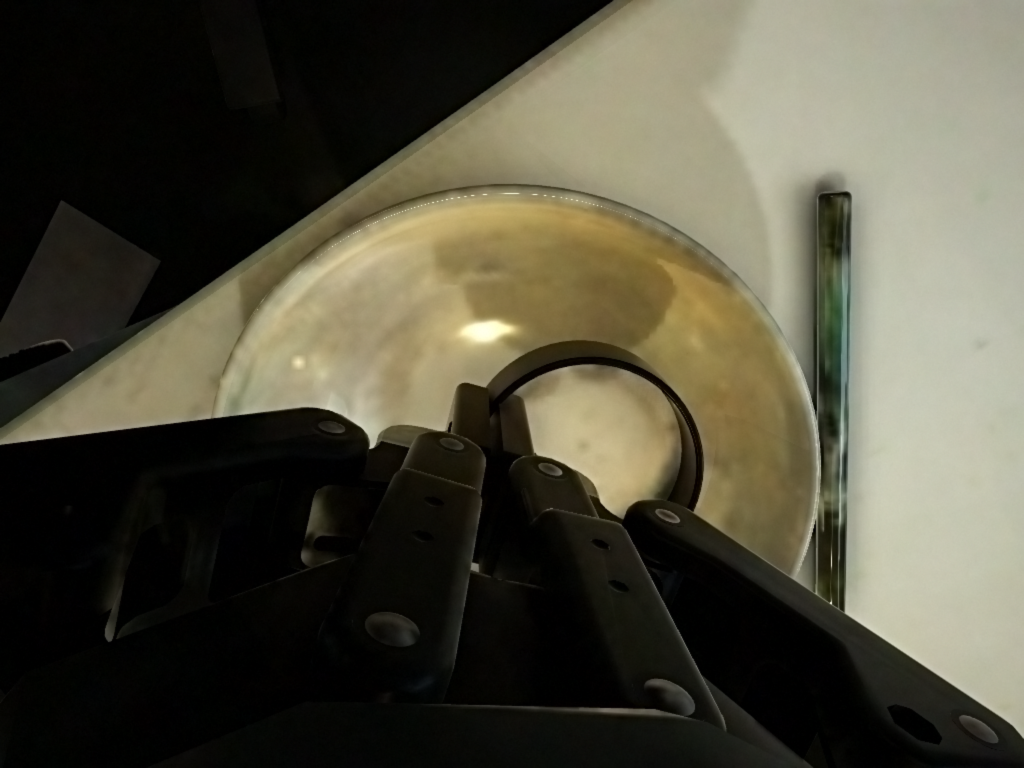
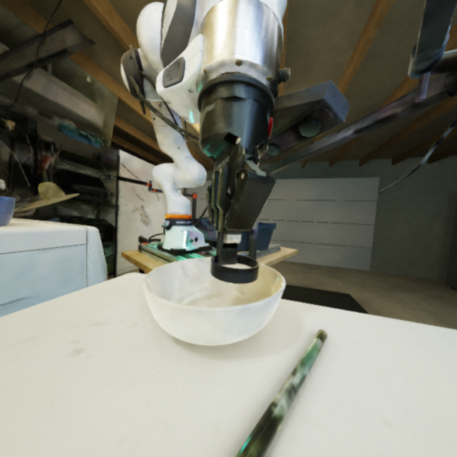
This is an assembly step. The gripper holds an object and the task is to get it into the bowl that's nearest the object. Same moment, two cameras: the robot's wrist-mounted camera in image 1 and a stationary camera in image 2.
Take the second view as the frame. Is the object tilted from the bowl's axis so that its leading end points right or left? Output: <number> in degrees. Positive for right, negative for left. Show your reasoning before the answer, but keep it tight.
Leading end at (234, 273)
10 mm back along its center line: (235, 264)
If it were straight, that would be at (234, 264)
The difference has a component of 0.5 px right
At about 0.95 px/mm, that's 0.5 / 0.95 = 0.5 mm
Its tail end leans asin(0.5 / 10) = 3° that way, so its leading end points left
Answer: -3
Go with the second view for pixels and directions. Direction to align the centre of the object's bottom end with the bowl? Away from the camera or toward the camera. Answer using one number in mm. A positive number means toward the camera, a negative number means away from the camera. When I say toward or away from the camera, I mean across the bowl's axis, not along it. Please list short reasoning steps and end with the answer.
The second view: leading end at (234, 273), bowl at (215, 273)
The first view: leading end at (575, 449), bowl at (509, 498)
Let g be the gap along the axis, d the offset away from the second view's camera, and s the offset to the right in the second view
s ≈ 19.3 mm
In the second view it looks 0.5 mm out along the axis: 0.94 g + 0.33 d - 0.02 s = 0.5
In the first view it looks 15.1 mm across the axis (right is positive): -0.76 d + 0.65 s = 15.1
Solving: g = 2.1 mm, d = -3.4 mm
Answer: -3.4
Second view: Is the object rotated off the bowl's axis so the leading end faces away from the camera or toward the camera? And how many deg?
2° away
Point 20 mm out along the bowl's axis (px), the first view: (511, 541)
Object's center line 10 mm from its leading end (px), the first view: (582, 466)
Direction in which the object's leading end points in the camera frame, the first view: [-0.09, -0.29, 0.95]
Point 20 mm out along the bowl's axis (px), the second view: (216, 255)
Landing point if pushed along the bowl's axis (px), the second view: (233, 275)
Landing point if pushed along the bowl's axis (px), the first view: (574, 446)
